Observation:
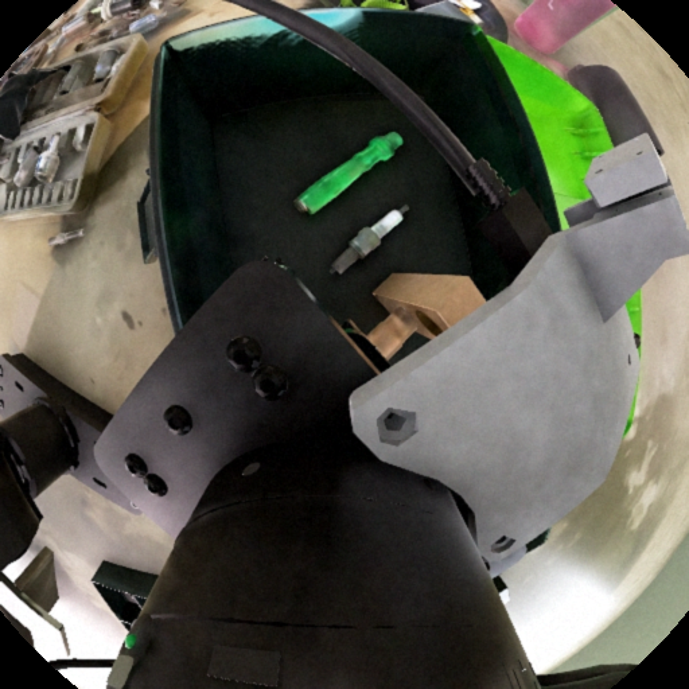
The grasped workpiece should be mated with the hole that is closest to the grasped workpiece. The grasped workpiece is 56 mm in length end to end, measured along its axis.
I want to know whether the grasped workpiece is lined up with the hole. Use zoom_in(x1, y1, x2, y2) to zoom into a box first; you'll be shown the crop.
zoom_in(340, 270, 480, 410)
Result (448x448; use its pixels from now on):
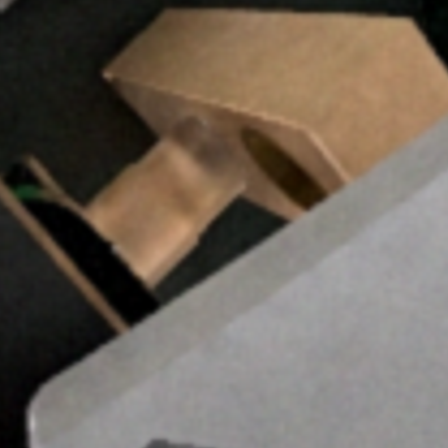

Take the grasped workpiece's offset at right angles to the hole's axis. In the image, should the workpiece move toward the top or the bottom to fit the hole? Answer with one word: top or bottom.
bottom

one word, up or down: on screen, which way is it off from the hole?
up

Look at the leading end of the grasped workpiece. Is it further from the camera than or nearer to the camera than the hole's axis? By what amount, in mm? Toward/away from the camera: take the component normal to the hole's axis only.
Can't tell exactly from this view: probably between 0.0 mm and 13.0 mm further. A closer look or another angle would help.

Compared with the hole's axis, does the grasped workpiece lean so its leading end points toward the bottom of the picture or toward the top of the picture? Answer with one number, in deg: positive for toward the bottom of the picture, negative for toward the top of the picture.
0

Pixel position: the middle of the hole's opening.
(292, 181)

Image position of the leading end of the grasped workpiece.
(218, 146)

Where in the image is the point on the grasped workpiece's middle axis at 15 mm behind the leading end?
(150, 215)

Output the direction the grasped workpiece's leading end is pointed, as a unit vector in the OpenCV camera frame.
[0.71, -0.70, -0.03]

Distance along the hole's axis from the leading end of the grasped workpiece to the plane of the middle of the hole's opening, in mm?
3.5 mm

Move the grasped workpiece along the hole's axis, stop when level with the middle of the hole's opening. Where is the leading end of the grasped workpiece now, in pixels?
(234, 131)
